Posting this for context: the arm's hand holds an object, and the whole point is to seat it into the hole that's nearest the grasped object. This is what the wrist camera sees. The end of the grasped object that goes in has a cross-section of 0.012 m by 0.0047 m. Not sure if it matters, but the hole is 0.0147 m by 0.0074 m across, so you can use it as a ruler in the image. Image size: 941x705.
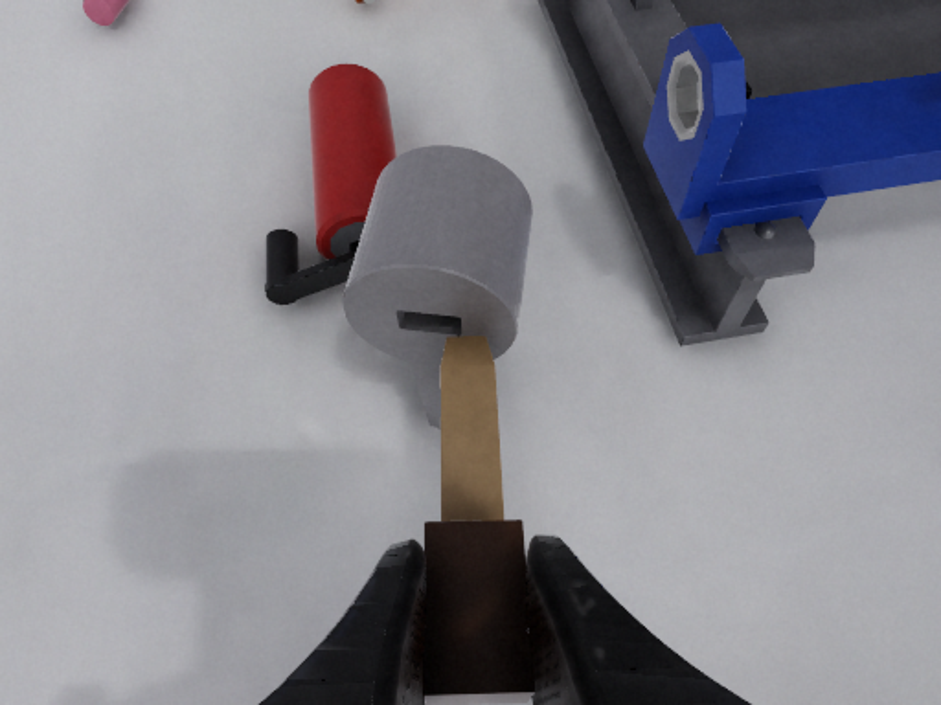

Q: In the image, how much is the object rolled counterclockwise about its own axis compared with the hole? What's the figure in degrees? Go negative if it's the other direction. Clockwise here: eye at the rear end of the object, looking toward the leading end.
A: -2
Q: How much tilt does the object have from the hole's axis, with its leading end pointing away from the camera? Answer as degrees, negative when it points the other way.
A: +4
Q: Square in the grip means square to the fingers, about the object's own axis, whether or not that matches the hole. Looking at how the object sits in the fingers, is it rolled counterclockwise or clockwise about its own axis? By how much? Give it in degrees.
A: 1° clockwise
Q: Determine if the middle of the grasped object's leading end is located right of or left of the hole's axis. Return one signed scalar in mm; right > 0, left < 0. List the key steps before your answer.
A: Leading end at [466, 338], hole at [429, 323]
Gap along the axis ≈ 1.3 mm
Pushed straight in, it lands at [467, 333]
Its miss has a component of 39.0 px right
Scale that way ≈ 4.39 px/mm
Offset = 39.0 / 4.39 = 8.9 mm
Final answer: +8.9
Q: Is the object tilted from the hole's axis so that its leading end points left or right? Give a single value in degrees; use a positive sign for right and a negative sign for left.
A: -9
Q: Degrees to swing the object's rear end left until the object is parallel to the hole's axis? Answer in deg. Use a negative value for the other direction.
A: +9
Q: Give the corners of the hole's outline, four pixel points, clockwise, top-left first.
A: [395, 310], [461, 317], [462, 335], [399, 328]
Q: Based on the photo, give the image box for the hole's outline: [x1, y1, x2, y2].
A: [395, 310, 462, 335]
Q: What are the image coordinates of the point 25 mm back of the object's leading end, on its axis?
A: [469, 435]
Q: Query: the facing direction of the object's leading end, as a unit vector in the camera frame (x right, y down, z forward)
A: [-0.03, -0.82, 0.57]
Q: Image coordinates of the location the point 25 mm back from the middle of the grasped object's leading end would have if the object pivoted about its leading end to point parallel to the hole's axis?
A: [449, 437]
